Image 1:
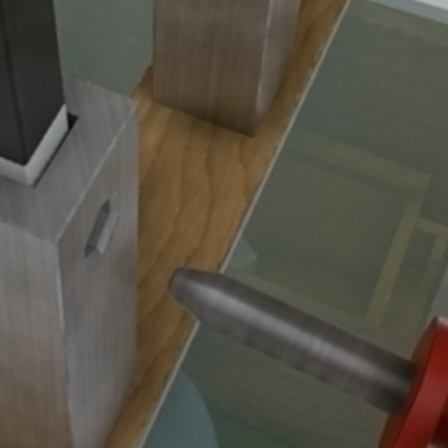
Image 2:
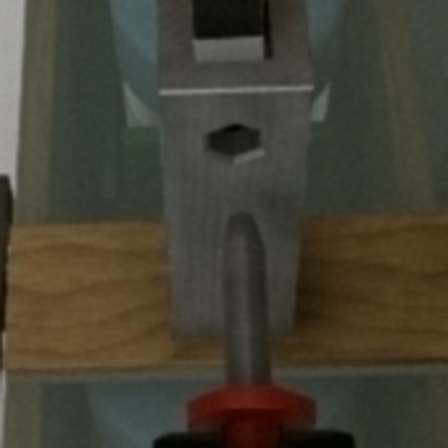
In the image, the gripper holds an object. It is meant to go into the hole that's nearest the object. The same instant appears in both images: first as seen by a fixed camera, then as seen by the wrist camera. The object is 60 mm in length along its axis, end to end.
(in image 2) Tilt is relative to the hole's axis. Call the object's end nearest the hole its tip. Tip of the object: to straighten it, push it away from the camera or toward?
Away

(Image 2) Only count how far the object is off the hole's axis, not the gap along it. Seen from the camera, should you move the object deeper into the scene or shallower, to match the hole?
Shallower
